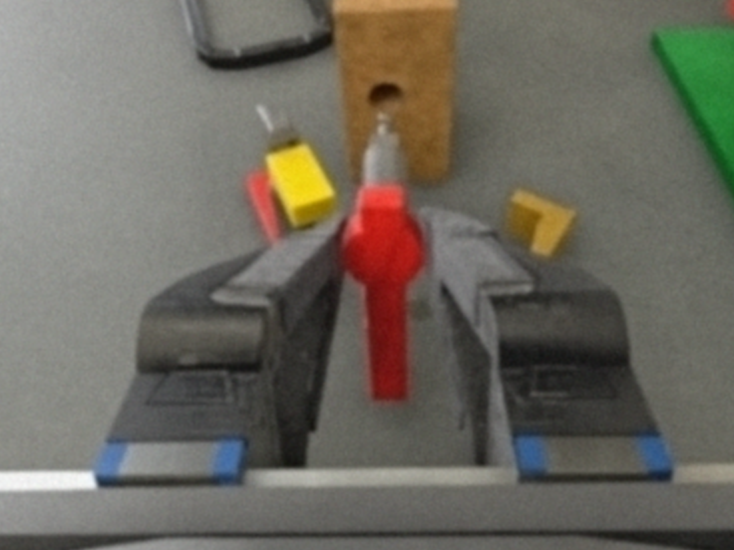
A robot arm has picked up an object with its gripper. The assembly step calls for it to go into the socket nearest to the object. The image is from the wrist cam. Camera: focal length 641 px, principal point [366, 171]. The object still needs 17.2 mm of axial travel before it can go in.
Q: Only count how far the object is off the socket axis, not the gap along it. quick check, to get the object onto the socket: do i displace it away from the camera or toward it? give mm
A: away from the camera, 2.0 mm
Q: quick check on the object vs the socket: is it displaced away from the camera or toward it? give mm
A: toward the camera, 2.0 mm
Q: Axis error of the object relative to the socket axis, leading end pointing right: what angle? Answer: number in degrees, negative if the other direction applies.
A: 0
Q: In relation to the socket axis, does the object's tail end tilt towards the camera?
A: Yes
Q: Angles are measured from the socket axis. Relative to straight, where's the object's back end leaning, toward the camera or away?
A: It's leaning toward the camera.
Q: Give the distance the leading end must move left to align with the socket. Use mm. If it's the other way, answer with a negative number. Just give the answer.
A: -0.4
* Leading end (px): [385, 123]
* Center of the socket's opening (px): [386, 97]
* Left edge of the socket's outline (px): [367, 98]
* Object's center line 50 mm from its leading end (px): [384, 204]
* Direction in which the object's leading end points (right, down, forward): [0.03, -0.52, 0.85]
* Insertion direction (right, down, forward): [0.02, -0.69, 0.73]
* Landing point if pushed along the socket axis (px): [385, 93]
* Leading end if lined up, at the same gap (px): [386, 127]
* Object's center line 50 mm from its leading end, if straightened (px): [384, 232]
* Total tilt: 12°
